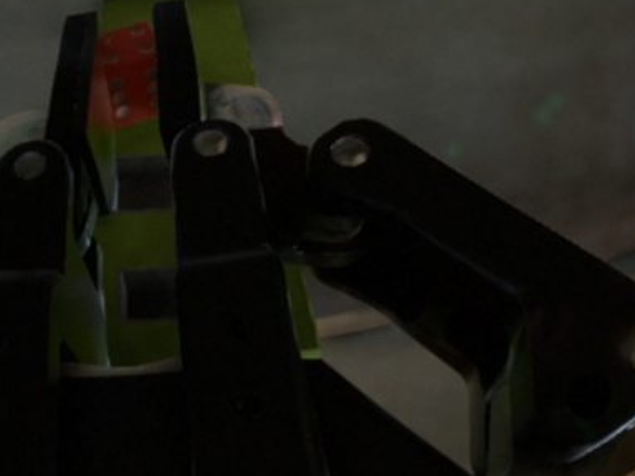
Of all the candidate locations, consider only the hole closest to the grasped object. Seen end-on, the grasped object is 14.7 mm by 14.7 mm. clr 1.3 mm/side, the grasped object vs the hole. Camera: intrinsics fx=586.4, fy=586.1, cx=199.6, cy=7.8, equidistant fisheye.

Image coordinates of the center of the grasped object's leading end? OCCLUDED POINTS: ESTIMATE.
[134, 101]

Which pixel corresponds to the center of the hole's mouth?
[147, 181]

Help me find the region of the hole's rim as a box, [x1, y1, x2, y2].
[111, 154, 184, 210]

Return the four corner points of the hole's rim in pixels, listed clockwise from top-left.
[113, 158], [180, 154], [184, 206], [111, 210]

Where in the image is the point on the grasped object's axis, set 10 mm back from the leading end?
[126, 63]

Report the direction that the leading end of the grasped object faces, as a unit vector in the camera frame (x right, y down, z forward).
[0.10, 0.86, 0.50]

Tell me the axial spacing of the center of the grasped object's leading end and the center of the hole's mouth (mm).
26.8 mm

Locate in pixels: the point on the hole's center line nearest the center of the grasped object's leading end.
[136, 100]

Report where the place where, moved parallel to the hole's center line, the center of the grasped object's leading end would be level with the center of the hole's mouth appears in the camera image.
[146, 182]

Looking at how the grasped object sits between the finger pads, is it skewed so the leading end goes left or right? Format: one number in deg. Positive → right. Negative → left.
0.0

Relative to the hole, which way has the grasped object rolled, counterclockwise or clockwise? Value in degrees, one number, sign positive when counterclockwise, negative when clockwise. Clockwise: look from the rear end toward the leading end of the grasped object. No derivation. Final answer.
15.6

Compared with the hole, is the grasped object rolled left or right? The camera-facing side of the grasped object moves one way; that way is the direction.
right

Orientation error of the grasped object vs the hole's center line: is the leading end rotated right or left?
right

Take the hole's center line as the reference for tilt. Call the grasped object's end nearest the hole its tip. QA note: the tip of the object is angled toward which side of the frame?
Right

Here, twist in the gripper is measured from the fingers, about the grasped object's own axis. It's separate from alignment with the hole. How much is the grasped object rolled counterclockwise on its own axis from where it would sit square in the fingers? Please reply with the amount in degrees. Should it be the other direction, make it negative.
15.0

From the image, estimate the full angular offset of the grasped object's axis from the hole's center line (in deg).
4.3°
